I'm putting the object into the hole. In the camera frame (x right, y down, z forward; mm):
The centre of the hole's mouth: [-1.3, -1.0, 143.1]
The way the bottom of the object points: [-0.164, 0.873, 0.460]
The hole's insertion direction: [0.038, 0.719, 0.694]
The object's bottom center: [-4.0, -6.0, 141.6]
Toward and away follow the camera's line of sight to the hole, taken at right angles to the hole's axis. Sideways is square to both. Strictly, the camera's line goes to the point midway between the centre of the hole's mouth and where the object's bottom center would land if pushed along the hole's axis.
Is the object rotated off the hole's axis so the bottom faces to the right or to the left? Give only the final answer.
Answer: Left

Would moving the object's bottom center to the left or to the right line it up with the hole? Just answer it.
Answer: Right

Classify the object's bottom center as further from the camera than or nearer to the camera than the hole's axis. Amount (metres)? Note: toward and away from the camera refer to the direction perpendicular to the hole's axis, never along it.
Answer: Further, 0.003 m

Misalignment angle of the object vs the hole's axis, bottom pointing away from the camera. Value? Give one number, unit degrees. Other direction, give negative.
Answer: -16
